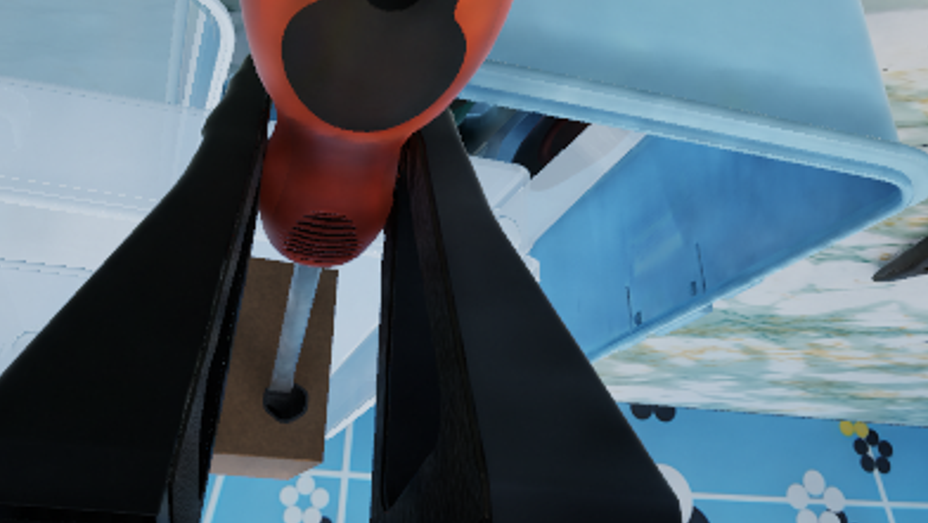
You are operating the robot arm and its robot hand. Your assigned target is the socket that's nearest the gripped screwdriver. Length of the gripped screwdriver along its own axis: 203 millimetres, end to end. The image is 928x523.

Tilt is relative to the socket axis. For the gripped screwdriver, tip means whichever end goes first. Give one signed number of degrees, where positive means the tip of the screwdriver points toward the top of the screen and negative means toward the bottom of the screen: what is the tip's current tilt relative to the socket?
-6.7
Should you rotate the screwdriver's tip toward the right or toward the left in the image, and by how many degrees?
Toward the left, 8.0°
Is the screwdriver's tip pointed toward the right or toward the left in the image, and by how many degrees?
Toward the right, 8.0°
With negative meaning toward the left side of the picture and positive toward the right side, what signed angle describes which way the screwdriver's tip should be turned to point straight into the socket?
-8.0°
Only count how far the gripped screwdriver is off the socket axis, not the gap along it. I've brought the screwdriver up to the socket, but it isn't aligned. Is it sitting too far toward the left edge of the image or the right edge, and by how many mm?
The left edge, 2.6 mm
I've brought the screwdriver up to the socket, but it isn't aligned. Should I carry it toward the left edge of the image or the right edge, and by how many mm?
The right edge, 2.6 mm
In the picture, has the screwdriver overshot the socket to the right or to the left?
It has overshot to the left.
